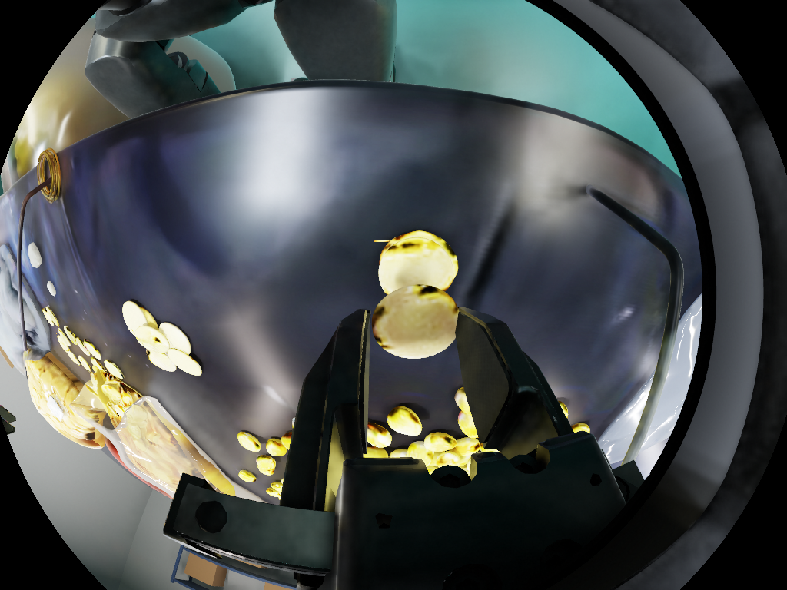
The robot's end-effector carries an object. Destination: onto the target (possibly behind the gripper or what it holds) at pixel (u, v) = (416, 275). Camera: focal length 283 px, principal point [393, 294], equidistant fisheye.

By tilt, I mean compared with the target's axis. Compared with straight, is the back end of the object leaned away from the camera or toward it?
Toward the camera
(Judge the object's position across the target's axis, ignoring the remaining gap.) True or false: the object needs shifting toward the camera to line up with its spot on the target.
True
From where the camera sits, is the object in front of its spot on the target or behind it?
behind
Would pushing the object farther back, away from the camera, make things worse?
Yes
